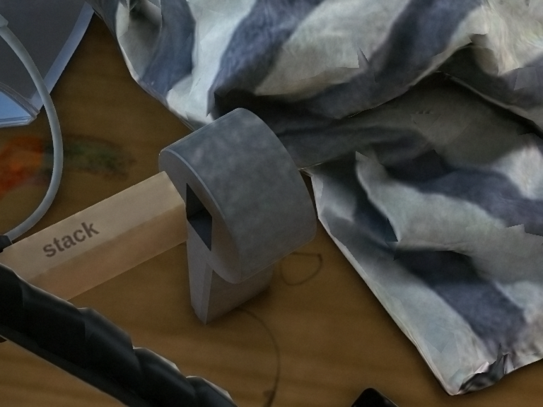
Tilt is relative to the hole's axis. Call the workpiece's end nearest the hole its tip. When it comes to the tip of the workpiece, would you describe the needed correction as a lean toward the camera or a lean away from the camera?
Away

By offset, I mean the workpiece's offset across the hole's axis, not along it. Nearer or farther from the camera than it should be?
nearer

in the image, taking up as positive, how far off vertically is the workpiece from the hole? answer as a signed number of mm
+7 mm

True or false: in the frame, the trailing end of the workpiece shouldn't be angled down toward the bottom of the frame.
False

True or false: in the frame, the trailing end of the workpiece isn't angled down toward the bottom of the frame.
True
